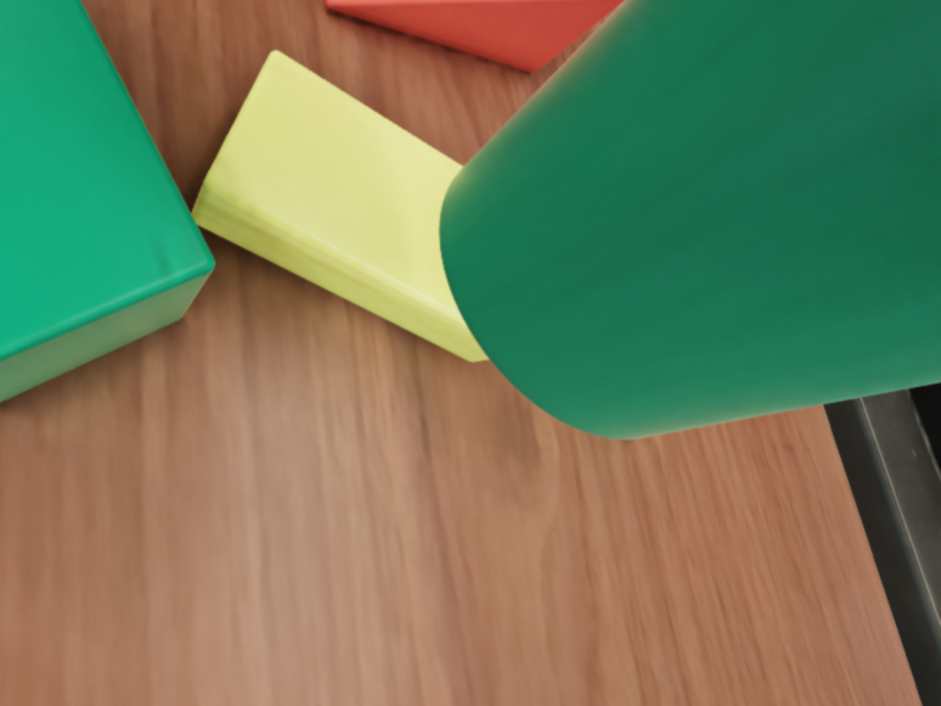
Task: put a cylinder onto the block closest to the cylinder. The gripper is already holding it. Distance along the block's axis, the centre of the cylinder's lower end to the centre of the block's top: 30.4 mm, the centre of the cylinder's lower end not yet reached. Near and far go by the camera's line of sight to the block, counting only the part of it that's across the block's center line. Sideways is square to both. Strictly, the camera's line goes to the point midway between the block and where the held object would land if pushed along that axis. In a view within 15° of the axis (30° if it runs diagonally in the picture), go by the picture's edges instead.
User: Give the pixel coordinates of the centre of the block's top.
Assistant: (405, 204)

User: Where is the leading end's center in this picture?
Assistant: (564, 282)

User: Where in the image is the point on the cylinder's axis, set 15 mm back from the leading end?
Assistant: (730, 191)

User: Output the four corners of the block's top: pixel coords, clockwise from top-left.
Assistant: (274, 42), (552, 219), (528, 357), (200, 183)

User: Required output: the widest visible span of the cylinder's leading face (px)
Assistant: 322

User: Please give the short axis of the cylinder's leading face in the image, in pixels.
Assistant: 191

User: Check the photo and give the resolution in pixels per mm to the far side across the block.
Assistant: 4.7

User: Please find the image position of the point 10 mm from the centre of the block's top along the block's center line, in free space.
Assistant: (442, 177)

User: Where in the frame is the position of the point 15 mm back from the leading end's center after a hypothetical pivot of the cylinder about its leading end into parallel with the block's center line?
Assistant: (744, 227)

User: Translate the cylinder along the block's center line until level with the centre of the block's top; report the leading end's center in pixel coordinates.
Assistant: (398, 334)

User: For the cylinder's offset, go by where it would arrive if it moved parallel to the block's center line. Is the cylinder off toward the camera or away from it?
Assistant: toward

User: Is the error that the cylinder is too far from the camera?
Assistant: No

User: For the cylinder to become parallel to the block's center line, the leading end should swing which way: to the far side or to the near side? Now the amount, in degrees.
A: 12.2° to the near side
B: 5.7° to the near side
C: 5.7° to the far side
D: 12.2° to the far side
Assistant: C

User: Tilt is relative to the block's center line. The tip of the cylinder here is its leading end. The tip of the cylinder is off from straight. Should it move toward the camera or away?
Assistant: away

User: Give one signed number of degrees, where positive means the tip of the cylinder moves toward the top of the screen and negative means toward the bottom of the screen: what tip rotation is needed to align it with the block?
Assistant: 9.4

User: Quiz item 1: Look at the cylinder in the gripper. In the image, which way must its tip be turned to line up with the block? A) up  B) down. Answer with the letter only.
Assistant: A
